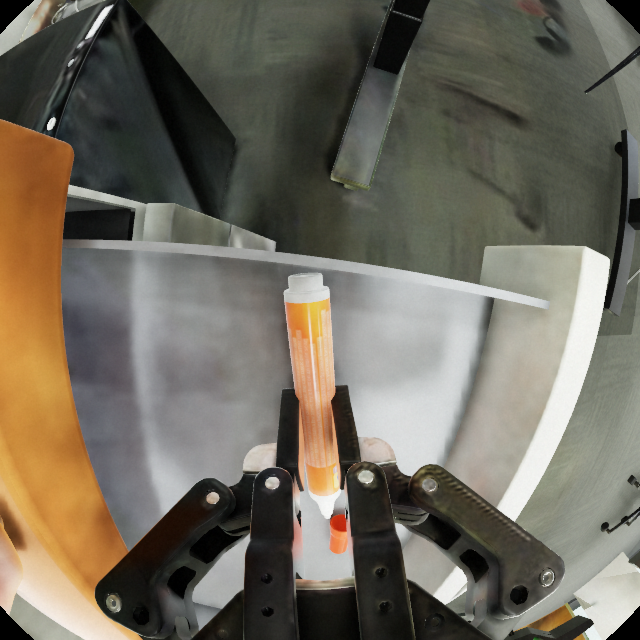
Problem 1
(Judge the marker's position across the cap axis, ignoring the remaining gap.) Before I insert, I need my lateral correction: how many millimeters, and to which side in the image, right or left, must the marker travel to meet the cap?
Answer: 9 mm, right
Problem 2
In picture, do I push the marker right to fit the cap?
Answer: Yes
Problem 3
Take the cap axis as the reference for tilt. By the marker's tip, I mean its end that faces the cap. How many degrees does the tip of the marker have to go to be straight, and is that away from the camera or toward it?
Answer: 5°, toward the camera
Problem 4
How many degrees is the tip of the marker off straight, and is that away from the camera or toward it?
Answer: 5°, away from the camera
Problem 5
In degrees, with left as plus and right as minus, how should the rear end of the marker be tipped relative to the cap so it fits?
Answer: -7°
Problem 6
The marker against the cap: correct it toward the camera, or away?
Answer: away
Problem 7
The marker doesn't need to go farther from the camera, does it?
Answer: Yes, it does.
